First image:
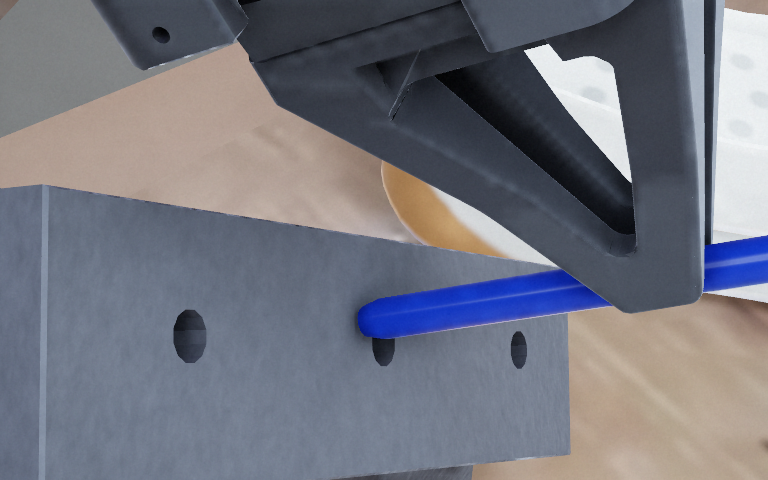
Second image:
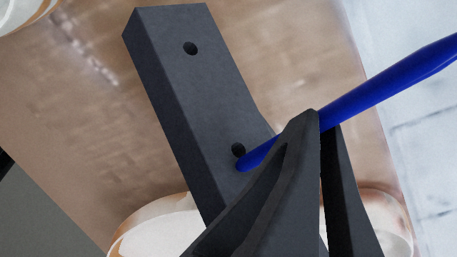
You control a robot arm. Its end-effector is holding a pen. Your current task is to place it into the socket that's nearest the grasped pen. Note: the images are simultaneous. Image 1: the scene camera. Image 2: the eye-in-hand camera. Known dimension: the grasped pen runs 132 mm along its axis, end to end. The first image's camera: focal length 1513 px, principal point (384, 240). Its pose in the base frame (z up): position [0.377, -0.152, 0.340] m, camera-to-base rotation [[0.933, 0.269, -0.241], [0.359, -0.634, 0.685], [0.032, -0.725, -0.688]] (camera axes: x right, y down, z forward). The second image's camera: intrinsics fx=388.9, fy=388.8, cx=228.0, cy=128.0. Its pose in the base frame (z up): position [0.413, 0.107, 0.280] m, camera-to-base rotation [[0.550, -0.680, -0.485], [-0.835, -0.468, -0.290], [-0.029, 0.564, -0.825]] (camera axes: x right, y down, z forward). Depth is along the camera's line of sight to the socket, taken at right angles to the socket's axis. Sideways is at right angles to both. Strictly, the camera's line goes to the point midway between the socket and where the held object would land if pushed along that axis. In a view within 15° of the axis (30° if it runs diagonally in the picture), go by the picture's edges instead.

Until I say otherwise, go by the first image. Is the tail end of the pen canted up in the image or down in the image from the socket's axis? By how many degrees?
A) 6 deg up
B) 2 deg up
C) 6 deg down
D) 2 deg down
A
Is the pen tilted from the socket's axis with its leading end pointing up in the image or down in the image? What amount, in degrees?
6 deg down
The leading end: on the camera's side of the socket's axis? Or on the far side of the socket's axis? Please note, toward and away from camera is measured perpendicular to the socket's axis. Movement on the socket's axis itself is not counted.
camera's side
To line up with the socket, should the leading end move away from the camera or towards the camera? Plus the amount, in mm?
8.0 mm away
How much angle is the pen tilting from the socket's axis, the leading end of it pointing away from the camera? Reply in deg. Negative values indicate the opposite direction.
1
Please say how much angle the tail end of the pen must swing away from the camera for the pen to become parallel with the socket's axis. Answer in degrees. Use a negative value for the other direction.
1
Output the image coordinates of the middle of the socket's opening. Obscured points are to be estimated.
(383, 344)
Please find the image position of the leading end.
(366, 321)
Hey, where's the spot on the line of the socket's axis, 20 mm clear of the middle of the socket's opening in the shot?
(474, 341)
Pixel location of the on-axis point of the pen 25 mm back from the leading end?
(480, 303)
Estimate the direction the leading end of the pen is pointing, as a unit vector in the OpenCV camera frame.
[-0.84, 0.16, 0.52]
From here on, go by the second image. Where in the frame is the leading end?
(240, 166)
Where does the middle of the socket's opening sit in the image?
(238, 150)
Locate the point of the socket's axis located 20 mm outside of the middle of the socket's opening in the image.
(259, 135)
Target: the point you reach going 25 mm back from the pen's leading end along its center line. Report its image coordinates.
(265, 152)
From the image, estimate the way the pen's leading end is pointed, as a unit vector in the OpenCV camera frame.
[-0.42, 0.33, 0.84]
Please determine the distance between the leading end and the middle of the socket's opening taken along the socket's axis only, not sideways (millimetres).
1.0
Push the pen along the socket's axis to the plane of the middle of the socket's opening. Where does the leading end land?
(239, 166)
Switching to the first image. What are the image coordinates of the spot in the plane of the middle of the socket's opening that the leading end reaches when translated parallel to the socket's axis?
(361, 321)
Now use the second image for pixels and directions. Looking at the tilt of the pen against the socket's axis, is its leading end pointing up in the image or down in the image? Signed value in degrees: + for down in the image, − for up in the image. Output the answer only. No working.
-1
